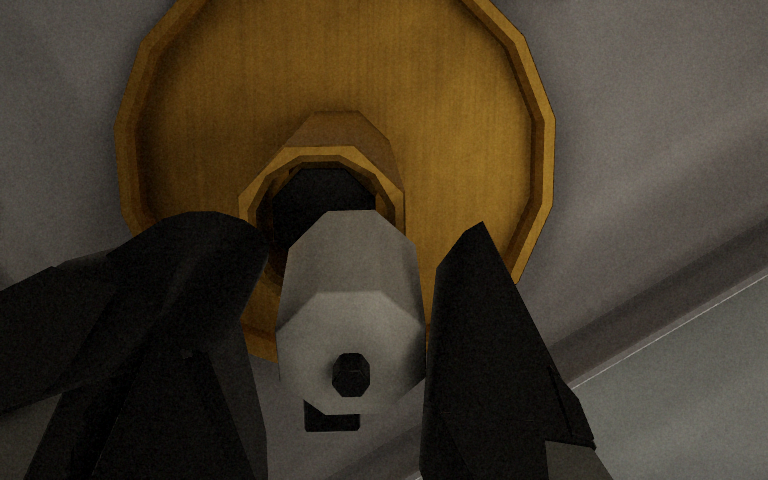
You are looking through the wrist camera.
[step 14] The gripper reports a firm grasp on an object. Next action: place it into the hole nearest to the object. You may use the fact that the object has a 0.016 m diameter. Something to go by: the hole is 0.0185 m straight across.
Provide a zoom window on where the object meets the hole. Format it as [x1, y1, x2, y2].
[200, 70, 610, 480]
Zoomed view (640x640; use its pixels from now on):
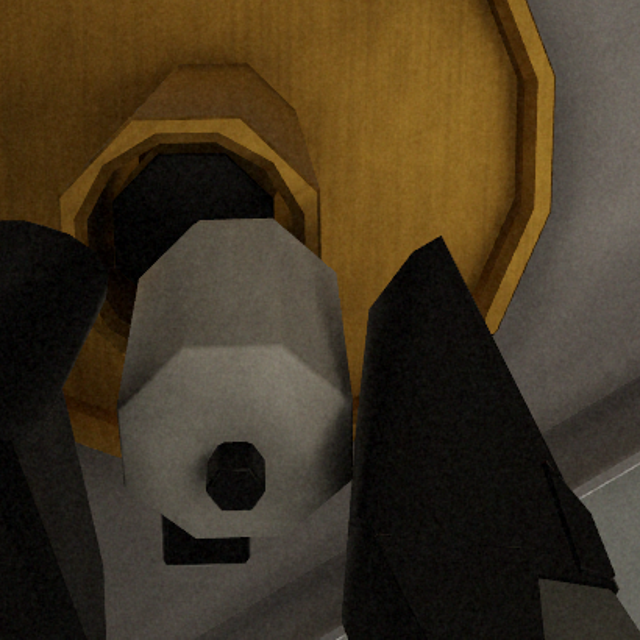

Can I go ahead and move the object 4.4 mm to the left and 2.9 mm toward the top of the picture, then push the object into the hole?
No. Swing the object's back end 14° toward the top of the picture, pivoting on its leading end. Then make that move, and slide it straight in.
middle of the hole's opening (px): [190, 247]
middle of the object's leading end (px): [239, 293]
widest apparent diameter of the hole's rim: 220 px
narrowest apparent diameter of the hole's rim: 212 px
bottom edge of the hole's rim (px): [192, 352]
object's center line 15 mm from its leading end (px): [237, 390]
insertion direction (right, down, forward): [-0.02, -0.22, 0.97]

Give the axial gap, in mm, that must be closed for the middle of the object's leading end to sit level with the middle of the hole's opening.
Can't tell exactly from nearly end-on: probably 0 to 10 mm. A look from the side would help.
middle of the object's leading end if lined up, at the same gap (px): [187, 260]
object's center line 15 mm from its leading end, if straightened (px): [236, 344]
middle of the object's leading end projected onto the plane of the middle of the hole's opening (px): [240, 279]
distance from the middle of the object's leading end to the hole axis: 5.3 mm
